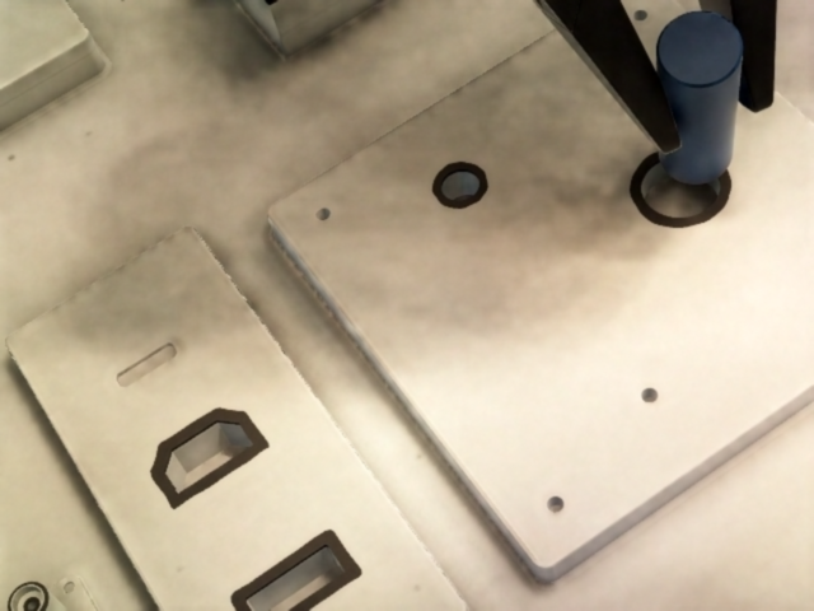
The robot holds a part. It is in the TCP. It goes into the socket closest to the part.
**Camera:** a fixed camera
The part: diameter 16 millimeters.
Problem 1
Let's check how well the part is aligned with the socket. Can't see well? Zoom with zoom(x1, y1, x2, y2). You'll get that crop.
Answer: zoom(464, 0, 814, 350)
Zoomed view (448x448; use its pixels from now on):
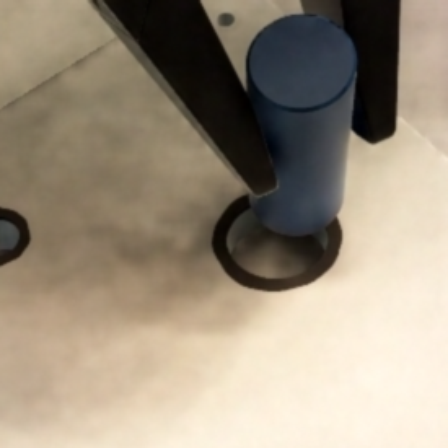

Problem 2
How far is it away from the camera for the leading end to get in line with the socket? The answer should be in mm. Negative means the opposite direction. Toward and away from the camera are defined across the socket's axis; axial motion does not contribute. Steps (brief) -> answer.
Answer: Leading end at (296, 193), socket at (277, 237)
Gap along the axis ≈ 4.3 mm
Pushed straight in, it lands at (296, 208)
Its miss has a component of 28.0 px away from the camera
Scale that way ≈ 4.68 px/mm
Offset = 28.0 / 4.68 = 6.0 mm
=> -6.0

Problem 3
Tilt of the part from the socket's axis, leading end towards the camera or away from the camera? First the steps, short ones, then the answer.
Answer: If it were straight, the part would be seen about 37° from end-on
It's seen about 23° from end-on
Its top leans 37 - 23 = 14° towards the camera, so its leading end points away from the camera
=> Away

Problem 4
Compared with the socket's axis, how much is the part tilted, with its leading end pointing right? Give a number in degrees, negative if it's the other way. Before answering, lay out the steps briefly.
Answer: Leading end at (296, 193)
30 mm back along its center line: (299, 117)
If it were straight, that would be at (294, 77)
The difference has a component of 3.4 px right
At about 6.5 px/mm, that's 3.4 / 6.5 = 0.5 mm
Its top leans asin(0.5 / 30) = 1° that way, so its leading end points left
=> -1

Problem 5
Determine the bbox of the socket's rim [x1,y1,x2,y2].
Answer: [227, 197, 327, 278]

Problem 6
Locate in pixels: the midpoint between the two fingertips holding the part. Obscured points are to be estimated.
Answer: (324, 156)

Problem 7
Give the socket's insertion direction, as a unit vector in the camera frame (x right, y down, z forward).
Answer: [0.17, 0.53, 0.83]

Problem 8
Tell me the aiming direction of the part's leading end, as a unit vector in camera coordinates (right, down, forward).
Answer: [0.17, 0.30, 0.94]

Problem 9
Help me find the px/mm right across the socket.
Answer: 5.9

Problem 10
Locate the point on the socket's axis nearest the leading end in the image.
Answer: (276, 222)
